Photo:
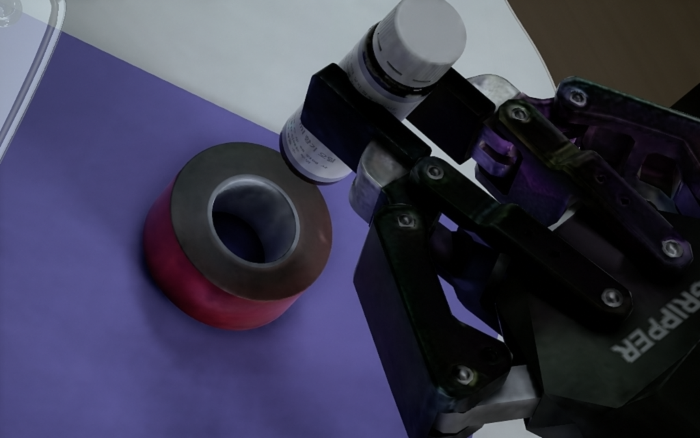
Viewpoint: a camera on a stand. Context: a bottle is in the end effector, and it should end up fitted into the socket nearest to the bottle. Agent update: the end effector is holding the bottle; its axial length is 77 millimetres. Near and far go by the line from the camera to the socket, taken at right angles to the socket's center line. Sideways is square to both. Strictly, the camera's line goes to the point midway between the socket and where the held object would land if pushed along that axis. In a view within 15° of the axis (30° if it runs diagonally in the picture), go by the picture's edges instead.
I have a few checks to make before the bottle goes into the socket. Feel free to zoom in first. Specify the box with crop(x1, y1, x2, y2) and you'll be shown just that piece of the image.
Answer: crop(90, 0, 490, 400)
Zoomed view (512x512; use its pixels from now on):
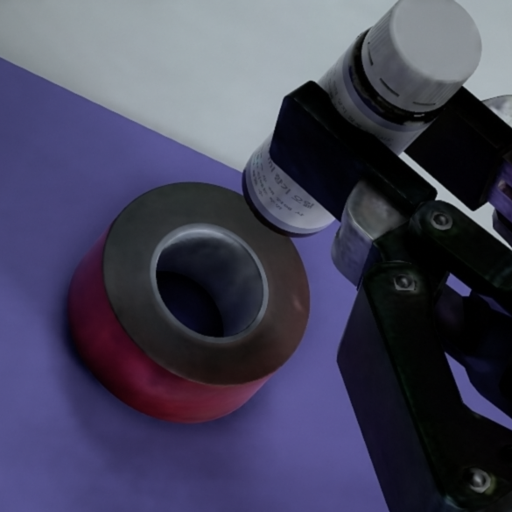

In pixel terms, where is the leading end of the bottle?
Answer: [287, 192]

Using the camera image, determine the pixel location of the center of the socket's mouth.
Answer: [210, 282]

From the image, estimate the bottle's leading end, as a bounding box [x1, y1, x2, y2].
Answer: [239, 145, 334, 240]

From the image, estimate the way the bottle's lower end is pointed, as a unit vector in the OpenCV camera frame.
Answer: [-0.41, 0.39, 0.83]

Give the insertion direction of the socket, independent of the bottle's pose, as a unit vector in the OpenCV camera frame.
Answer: [-0.41, 0.39, 0.83]

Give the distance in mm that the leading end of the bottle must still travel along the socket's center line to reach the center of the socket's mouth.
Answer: 33 mm

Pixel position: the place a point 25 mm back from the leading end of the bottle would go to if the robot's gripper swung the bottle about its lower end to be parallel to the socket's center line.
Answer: [332, 144]

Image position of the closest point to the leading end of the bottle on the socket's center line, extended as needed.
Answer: [266, 224]

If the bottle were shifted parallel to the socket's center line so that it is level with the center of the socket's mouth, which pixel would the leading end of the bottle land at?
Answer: [231, 252]

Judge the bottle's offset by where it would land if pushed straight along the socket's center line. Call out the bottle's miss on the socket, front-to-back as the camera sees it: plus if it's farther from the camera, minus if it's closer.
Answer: +10 mm

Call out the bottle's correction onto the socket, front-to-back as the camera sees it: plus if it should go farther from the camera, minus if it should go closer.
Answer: -10 mm

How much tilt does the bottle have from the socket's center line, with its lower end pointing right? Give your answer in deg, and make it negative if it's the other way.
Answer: 0

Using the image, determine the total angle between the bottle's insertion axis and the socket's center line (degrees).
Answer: 0
